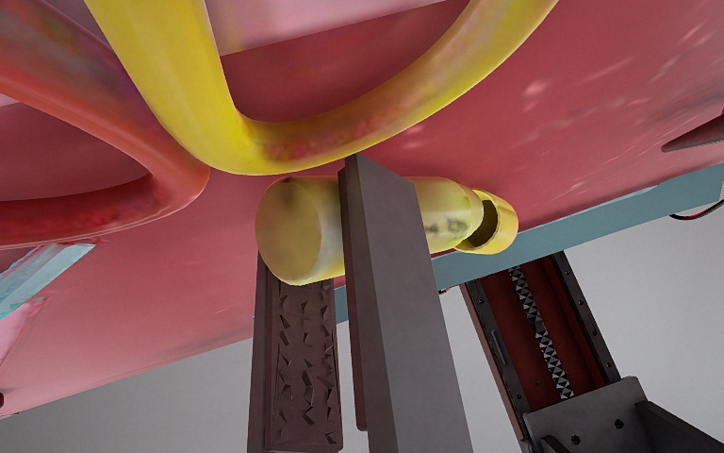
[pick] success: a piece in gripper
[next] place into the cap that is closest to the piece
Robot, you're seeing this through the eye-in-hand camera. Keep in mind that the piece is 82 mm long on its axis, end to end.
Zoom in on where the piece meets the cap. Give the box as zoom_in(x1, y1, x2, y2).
zoom_in(420, 170, 530, 280)
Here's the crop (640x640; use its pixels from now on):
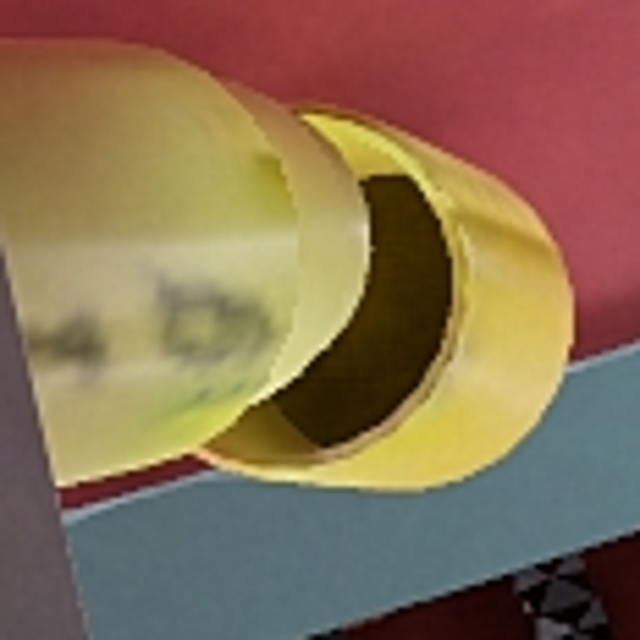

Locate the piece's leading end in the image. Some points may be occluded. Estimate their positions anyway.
(237, 240)

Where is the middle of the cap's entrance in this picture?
(284, 289)

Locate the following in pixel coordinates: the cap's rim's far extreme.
(133, 245)

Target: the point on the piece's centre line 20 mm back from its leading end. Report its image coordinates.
(68, 259)

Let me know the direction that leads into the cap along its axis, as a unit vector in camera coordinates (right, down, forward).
[0.52, 0.08, 0.85]

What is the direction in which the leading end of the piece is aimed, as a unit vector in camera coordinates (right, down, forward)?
[0.63, -0.08, 0.78]

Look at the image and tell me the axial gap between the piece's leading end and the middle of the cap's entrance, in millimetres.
8 mm

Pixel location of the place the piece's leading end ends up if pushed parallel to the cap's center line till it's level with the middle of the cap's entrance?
(283, 254)

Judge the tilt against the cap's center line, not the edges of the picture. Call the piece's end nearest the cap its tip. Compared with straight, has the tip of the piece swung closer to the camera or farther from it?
closer

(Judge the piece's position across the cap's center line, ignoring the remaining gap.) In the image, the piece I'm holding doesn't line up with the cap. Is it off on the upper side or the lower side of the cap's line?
upper

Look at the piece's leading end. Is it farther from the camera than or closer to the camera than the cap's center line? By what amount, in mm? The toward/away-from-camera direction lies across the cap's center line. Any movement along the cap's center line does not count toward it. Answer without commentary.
Farther, 1 mm

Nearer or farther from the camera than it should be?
farther
